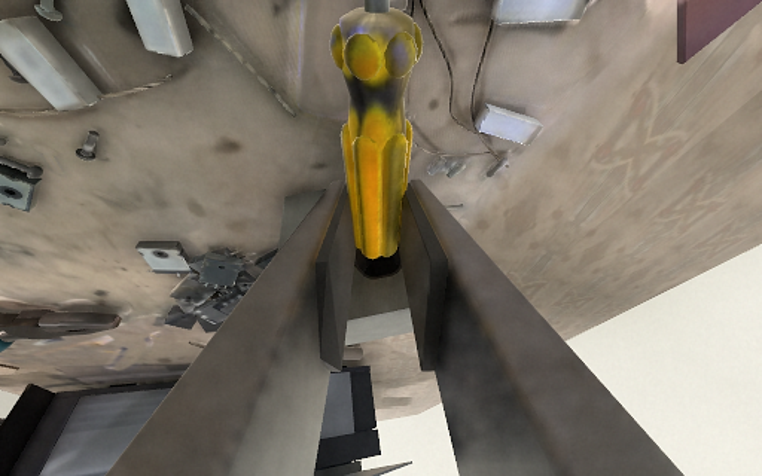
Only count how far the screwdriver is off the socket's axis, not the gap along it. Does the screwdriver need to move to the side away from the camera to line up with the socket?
No
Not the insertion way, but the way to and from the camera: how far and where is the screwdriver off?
1.6 mm too far from the camera
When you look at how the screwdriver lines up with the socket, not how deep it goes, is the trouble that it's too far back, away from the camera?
Yes
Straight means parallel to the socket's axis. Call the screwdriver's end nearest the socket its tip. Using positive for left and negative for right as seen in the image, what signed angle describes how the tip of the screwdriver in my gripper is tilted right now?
6°
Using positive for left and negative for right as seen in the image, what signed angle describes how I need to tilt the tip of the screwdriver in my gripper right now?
-6°
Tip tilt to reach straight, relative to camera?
2° toward the camera.
